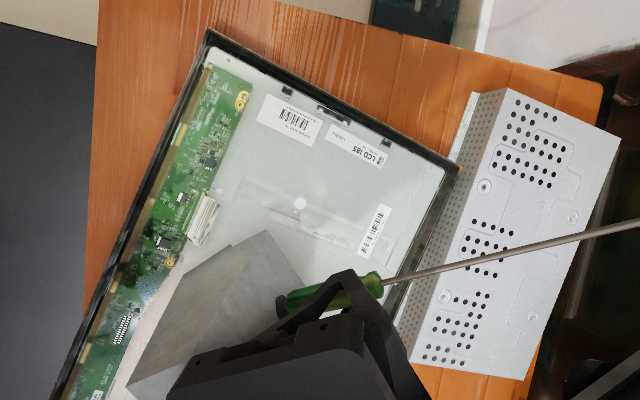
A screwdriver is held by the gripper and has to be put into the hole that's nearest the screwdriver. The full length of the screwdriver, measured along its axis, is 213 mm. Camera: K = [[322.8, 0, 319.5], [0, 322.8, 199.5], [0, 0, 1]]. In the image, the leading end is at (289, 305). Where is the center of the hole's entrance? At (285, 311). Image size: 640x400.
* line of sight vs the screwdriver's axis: 58.5 deg
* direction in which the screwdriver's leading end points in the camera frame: [-0.88, 0.32, 0.36]
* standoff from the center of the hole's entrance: 2 mm
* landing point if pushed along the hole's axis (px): (286, 306)
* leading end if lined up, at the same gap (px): (288, 309)
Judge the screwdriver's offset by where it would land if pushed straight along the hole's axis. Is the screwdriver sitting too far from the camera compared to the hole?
Yes
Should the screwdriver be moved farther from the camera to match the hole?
No
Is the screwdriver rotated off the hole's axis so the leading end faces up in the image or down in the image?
up
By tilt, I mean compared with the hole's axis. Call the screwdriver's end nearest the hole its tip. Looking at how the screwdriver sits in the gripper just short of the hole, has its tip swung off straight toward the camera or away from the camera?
Its tip has swung 4.2° away from the camera.
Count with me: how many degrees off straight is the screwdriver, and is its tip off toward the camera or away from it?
4.2 degrees, away from the camera.
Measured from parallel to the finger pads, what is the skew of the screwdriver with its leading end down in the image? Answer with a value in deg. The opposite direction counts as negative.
-1.1
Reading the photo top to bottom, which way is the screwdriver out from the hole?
Toward the top
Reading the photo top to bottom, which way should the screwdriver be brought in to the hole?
Toward the bottom
